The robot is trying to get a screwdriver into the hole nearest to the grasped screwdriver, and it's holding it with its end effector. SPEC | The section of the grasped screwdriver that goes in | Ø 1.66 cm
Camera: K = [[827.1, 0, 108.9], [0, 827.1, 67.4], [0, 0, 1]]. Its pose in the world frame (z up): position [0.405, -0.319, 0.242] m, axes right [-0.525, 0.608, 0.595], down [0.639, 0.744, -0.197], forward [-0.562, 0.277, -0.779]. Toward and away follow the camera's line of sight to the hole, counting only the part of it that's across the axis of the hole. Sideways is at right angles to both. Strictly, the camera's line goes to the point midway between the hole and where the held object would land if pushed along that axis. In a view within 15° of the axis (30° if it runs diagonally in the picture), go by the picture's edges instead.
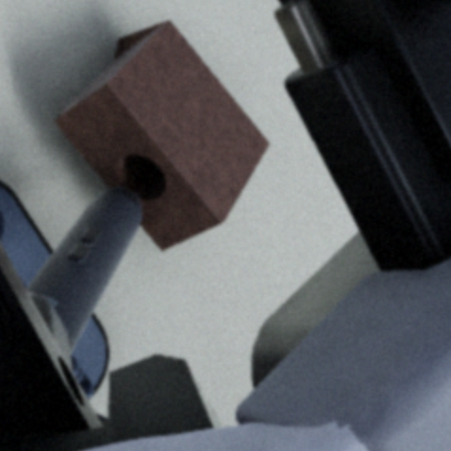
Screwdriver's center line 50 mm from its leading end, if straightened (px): (54, 288)
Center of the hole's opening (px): (141, 177)
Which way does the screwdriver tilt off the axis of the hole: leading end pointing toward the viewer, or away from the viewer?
Away
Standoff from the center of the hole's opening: 1.9 mm
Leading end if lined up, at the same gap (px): (138, 180)
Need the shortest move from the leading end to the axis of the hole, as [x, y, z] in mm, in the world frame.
[-1.3, -1.5, 4.0]
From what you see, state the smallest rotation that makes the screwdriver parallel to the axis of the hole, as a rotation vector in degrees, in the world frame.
[1, 20, 7]
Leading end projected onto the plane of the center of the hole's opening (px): (134, 184)
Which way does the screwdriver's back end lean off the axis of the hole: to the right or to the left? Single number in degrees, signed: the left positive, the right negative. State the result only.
-2
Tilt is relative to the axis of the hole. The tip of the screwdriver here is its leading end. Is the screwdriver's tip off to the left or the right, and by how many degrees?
The left, 2°
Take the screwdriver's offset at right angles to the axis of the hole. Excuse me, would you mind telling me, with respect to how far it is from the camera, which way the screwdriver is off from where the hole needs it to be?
Too far from the camera
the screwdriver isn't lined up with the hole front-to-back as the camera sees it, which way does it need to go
forward, toward the camera
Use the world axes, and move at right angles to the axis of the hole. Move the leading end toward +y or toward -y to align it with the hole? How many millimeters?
-y, 1.5 mm
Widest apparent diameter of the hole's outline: 54 px
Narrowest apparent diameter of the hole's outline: 39 px
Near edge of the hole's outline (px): (153, 161)
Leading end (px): (131, 188)
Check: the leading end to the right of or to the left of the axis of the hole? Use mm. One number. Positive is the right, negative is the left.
-0.3
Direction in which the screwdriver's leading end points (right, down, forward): [0.25, -0.21, 0.95]
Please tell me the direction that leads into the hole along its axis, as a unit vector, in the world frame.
[-0.96, 0.16, -0.24]
